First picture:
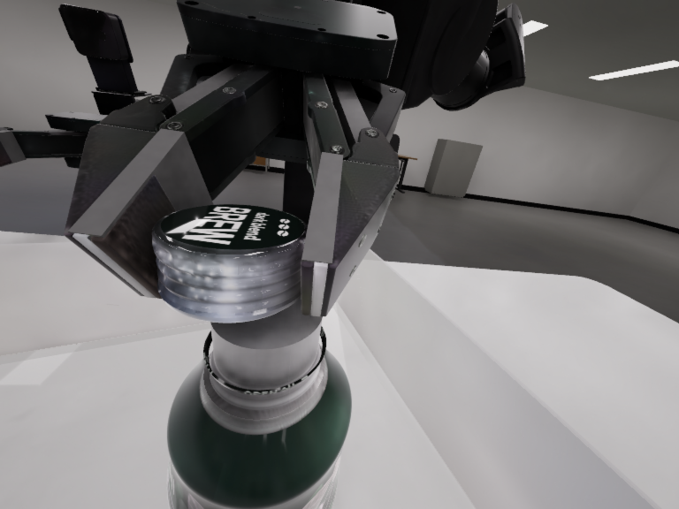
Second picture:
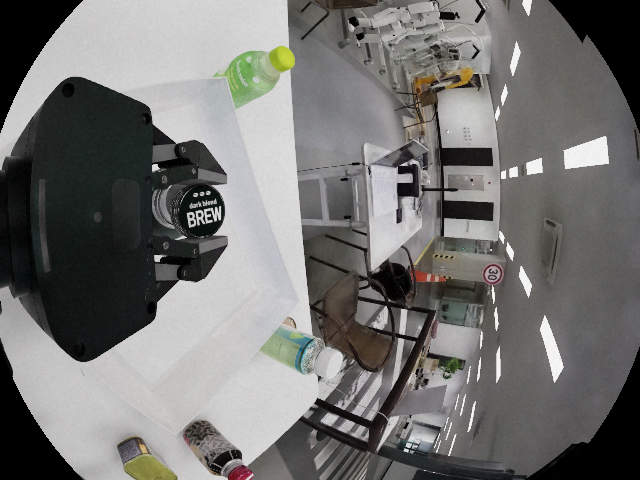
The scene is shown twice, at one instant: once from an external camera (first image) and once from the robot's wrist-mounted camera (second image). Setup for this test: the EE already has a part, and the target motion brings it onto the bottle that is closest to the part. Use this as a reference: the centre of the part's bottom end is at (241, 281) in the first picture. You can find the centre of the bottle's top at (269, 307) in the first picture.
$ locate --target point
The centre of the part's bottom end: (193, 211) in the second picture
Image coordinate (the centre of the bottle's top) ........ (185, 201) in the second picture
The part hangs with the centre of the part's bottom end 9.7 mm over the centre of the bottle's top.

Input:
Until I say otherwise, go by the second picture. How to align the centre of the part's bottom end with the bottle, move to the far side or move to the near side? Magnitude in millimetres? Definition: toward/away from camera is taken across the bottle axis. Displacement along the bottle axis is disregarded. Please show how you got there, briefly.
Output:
The second picture: leading end at (193, 211), bottle at (185, 201)
The first picture: leading end at (241, 281), bottle at (269, 307)
Let g be the gap along the axis, d the offset away from the second picture's camera, and s the offset downward in the second picture
s ≈ 8.1 mm
In the second picture it looks 4.3 mm out along the axis: 0.38 g + 0.92 d - 0.05 s = 4.3
In the first picture it looks 7.5 mm out along the axis: 0.78 g - 0.62 d + 0.09 s = 7.5
Solving: g = 9.6 mm, d = 1.2 mm
So: Near side, 1.2 mm
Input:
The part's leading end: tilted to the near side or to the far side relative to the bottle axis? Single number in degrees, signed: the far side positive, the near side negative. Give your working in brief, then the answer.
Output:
If it were straight, the part would be seen about 24° from end-on
It's seen about 23° from end-on
Its back end leans 24 - 23 = 1° to the near side, so its leading end points to the far side
So: 1
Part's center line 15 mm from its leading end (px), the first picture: (240, 232)
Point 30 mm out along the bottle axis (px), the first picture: (273, 215)
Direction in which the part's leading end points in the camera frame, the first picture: [-0.14, 0.90, 0.42]
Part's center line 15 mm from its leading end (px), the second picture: (201, 210)
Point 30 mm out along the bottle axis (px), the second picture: (202, 198)
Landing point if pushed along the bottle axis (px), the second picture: (188, 211)
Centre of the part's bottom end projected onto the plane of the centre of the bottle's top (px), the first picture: (242, 308)
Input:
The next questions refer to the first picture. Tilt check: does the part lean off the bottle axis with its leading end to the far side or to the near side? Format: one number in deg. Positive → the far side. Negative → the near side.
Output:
-1
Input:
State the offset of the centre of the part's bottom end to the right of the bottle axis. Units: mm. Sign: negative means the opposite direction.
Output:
-8.2
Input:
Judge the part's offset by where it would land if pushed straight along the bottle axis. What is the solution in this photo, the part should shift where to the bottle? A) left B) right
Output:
B
